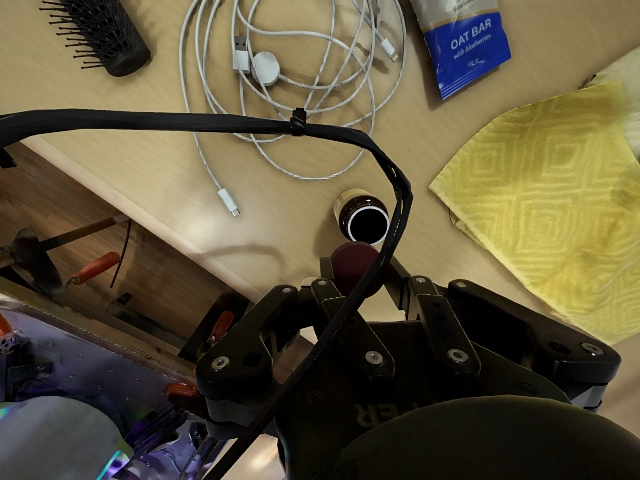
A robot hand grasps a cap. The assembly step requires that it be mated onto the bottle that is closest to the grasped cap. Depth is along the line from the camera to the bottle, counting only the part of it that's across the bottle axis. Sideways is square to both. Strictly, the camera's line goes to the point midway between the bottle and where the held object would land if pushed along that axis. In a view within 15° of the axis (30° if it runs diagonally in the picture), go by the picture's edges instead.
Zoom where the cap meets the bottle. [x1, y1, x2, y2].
[270, 190, 410, 330]
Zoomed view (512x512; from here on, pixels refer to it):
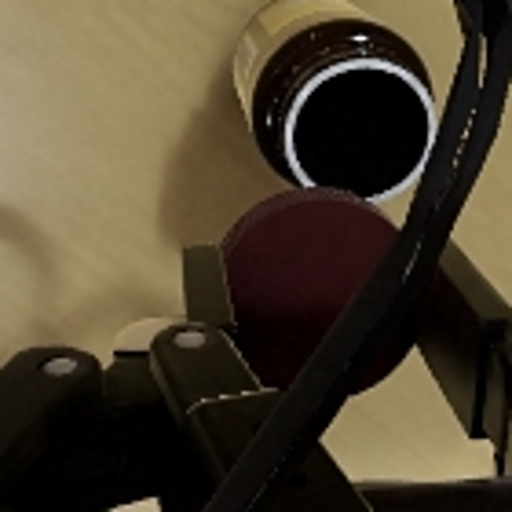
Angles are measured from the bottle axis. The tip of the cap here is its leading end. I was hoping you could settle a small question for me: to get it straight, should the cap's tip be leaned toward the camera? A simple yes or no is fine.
Yes
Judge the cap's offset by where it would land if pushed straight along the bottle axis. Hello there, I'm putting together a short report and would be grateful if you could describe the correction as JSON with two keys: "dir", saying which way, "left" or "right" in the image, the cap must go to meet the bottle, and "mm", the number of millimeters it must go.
{"dir": "right", "mm": 24}
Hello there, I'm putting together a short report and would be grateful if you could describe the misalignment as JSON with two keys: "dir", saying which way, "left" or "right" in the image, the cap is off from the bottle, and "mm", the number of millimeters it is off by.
{"dir": "left", "mm": 24}
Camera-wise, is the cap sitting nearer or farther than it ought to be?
farther
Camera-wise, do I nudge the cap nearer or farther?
nearer
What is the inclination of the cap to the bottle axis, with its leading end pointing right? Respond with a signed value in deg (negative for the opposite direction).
-4.1
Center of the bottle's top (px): [361, 135]
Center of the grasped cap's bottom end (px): [312, 286]
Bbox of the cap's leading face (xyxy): [209, 186, 413, 381]
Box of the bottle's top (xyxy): [284, 59, 437, 206]
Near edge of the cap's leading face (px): [263, 200]
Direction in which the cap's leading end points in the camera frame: [-0.03, -0.21, 0.98]
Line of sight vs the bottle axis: 20.2°
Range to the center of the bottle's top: 20.2 cm
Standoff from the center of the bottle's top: 34 mm
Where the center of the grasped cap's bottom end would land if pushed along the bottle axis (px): [289, 223]
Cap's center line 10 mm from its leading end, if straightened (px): [320, 309]
